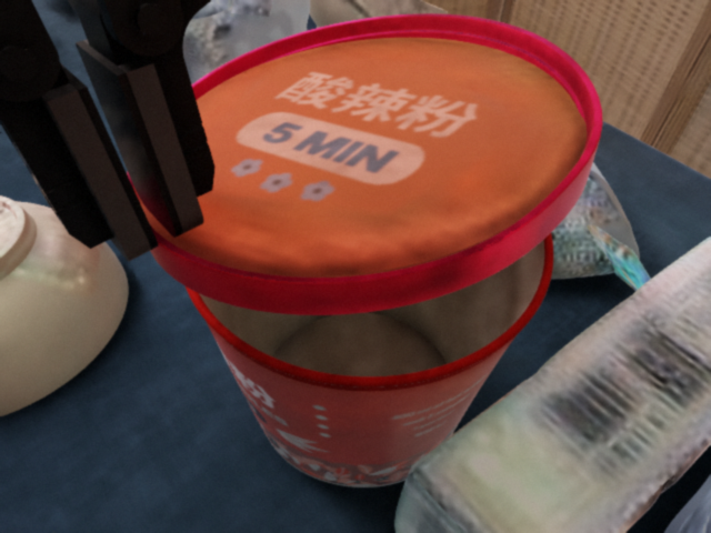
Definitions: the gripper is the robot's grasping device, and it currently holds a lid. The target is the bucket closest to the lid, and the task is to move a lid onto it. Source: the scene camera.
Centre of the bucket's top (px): [366, 222]
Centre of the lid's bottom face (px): [358, 156]
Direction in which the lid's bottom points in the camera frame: [0.12, 0.73, 0.68]
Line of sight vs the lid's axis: 58°
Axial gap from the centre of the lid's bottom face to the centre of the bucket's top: 22 mm
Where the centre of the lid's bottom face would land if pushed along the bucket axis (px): [356, 213]
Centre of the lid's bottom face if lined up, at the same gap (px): [368, 165]
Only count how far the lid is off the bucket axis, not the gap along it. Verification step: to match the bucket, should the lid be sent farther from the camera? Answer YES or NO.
NO
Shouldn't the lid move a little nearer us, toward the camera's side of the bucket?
Yes
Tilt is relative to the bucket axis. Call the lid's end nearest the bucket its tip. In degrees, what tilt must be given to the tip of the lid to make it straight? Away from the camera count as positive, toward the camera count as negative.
+6°
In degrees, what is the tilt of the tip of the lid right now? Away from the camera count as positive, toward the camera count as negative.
-6°
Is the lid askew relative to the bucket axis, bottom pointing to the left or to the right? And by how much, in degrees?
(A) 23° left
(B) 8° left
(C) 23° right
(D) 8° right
D
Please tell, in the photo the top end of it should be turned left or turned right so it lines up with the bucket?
right
